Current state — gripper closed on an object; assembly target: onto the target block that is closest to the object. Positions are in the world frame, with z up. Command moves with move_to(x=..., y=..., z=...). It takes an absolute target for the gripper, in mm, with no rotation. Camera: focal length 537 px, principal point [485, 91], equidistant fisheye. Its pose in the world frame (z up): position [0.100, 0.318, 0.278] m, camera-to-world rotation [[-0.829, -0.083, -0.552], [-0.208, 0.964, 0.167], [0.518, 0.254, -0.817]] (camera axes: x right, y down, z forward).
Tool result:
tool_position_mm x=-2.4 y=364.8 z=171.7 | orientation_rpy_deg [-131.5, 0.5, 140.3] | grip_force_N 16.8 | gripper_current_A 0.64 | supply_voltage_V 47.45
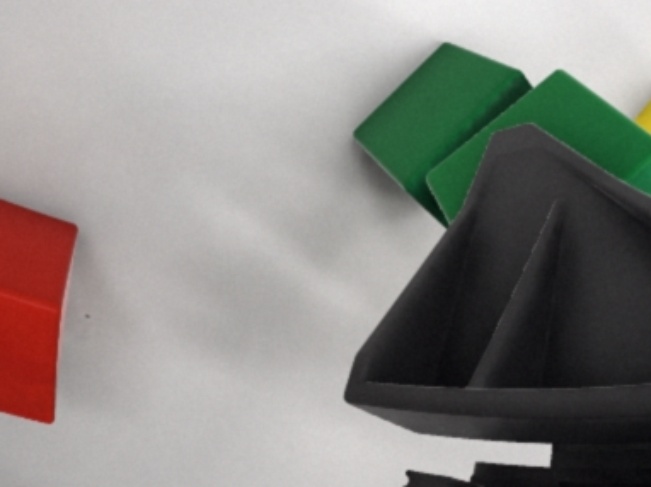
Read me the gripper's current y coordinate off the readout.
364.8
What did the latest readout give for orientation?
[-131.5, 0.5, 140.3]
